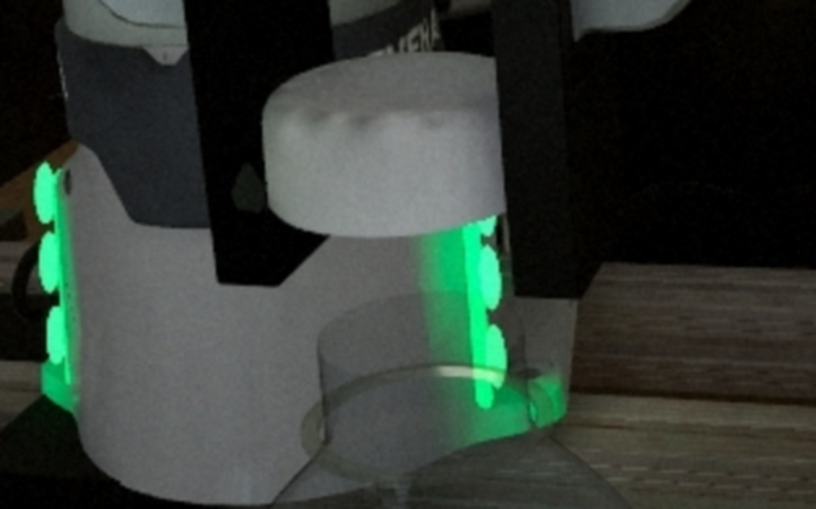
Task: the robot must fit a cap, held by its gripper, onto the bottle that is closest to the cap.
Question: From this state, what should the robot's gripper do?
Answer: Shift the cap 1.9 mm away from the camera. Then push it straight on.
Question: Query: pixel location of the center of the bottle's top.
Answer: (420, 332)
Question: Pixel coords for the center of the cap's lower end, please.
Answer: (405, 190)
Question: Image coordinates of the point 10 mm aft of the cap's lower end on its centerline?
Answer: (396, 98)
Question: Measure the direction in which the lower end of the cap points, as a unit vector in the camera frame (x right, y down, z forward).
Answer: [0.07, 0.96, 0.26]
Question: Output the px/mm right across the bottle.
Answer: 9.3
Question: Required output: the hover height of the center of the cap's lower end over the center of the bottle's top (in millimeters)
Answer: 17.0 mm
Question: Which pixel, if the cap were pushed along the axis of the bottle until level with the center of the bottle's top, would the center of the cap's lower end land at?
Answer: (418, 339)
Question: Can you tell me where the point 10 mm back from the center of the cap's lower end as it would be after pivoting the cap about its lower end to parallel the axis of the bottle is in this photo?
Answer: (397, 98)
